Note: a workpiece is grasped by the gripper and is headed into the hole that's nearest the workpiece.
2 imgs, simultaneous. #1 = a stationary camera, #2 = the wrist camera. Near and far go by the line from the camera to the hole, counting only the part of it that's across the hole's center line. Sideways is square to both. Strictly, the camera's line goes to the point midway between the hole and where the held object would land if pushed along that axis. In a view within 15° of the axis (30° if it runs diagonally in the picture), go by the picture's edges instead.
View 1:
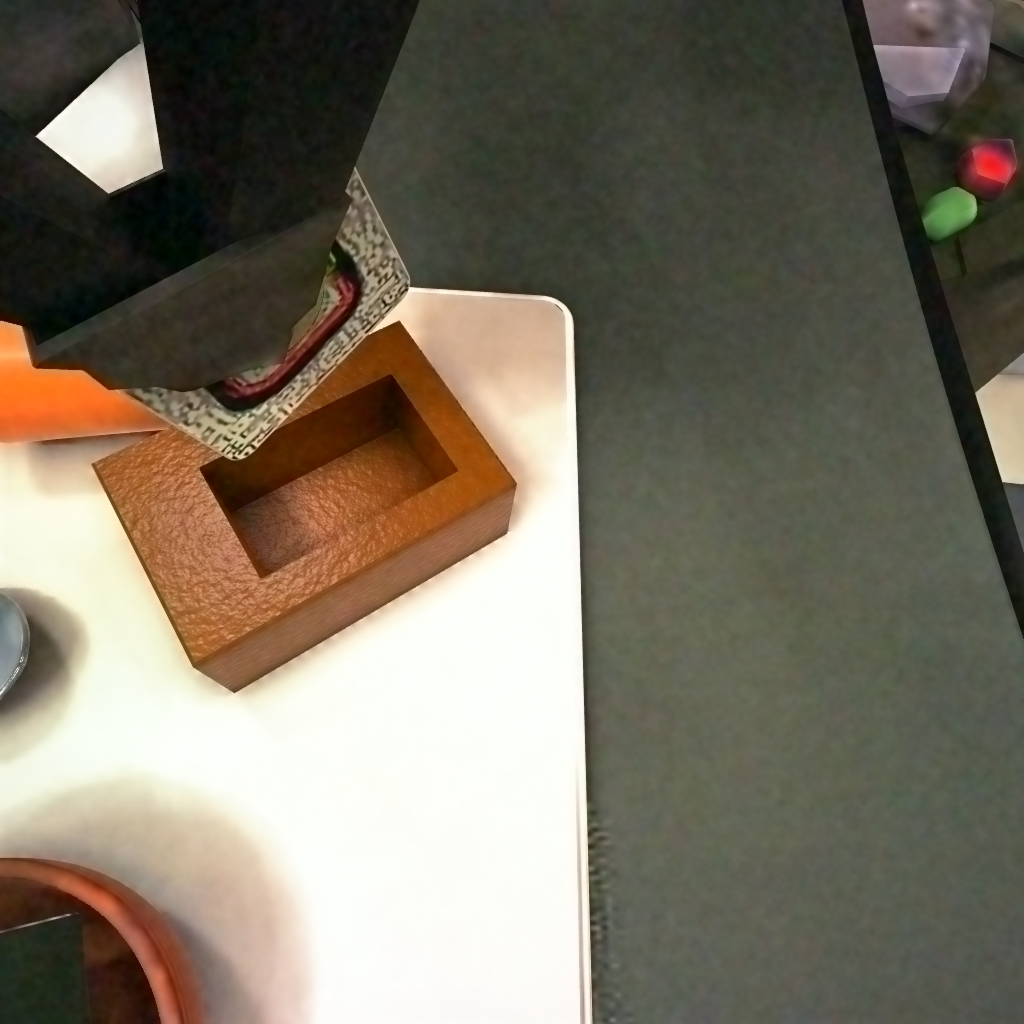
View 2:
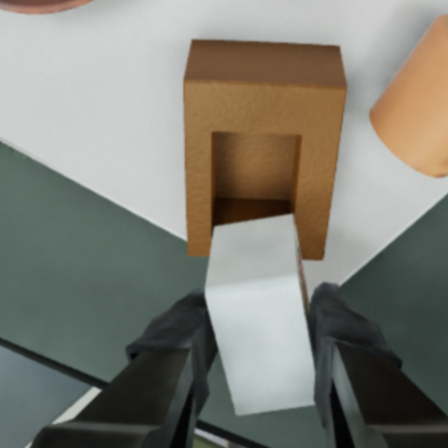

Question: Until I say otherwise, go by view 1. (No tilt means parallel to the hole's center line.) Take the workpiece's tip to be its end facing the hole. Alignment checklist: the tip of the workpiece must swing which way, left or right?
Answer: left
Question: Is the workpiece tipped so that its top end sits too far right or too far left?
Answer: left
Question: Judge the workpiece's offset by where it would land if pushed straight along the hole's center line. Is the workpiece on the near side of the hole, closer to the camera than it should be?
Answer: No
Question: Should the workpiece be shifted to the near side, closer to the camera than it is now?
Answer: Yes
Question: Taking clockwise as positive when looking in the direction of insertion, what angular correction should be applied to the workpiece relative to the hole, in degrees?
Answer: 13.0°
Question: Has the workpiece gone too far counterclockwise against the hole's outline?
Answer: Yes
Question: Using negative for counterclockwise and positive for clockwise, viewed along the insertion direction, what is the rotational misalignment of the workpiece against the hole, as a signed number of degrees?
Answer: -13.0°
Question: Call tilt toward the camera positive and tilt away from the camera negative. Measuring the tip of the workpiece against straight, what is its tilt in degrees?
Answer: -4.0°
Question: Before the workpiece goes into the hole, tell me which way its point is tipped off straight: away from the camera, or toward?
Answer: Away
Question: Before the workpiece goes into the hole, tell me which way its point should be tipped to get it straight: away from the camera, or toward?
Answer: Toward
